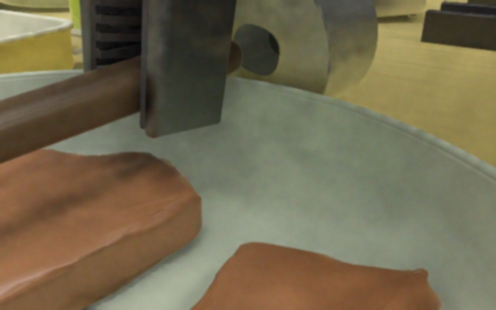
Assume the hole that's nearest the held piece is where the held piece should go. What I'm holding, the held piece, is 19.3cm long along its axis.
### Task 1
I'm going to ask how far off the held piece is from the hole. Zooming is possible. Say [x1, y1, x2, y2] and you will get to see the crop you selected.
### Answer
[60, 0, 320, 260]
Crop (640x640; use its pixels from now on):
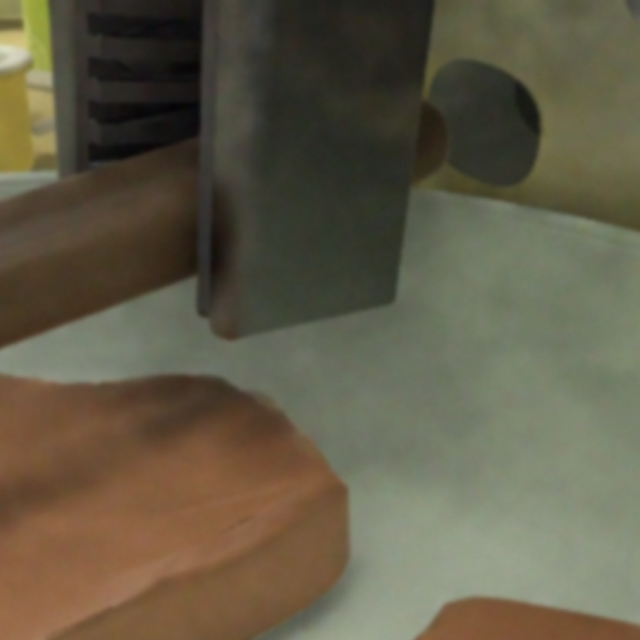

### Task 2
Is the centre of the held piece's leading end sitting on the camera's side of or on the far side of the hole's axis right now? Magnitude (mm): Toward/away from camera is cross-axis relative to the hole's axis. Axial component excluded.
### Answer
0 mm

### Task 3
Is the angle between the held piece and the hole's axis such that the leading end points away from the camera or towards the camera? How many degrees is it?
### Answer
0°

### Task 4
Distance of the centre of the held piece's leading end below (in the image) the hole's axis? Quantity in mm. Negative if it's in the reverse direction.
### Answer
-2

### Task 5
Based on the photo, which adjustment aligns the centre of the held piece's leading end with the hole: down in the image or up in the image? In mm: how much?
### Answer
Down, 2 mm

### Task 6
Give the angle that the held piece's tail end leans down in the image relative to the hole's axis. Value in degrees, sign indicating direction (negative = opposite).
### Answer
0

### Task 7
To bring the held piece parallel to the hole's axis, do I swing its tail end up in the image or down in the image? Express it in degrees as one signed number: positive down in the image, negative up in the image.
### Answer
0

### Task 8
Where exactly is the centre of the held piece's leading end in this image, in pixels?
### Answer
(420, 128)

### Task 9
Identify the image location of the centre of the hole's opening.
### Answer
(481, 123)

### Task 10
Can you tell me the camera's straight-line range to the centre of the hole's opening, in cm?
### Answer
14.4 cm

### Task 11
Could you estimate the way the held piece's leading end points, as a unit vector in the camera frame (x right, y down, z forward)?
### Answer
[0.62, -0.38, 0.69]

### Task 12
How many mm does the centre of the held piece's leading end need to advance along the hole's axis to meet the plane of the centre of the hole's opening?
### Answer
11 mm

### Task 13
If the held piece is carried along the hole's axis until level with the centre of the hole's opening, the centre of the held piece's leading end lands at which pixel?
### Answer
(474, 111)

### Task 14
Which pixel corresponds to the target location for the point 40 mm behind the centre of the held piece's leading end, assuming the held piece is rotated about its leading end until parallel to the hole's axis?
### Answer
(152, 214)
